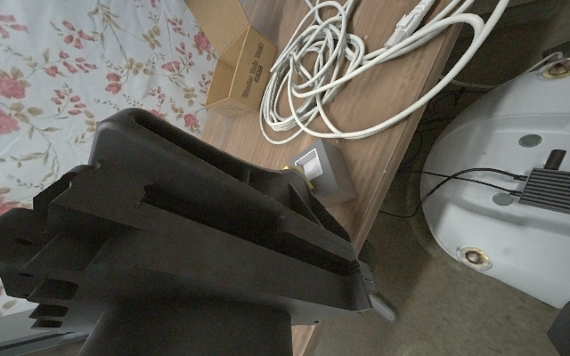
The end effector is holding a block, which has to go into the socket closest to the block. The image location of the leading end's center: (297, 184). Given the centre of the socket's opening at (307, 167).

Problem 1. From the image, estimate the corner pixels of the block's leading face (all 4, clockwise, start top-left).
(282, 180), (300, 166), (314, 188), (294, 201)
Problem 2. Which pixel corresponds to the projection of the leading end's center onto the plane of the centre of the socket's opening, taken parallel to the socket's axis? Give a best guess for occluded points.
(302, 185)
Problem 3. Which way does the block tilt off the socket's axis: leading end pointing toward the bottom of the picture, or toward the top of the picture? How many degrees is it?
Up, 9 deg
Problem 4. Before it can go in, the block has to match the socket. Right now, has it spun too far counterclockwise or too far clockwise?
counterclockwise
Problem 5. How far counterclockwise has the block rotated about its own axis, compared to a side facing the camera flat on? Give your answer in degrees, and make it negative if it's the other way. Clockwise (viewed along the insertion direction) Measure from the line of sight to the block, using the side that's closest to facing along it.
27
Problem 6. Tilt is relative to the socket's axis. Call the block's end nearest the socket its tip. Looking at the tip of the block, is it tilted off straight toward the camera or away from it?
Away
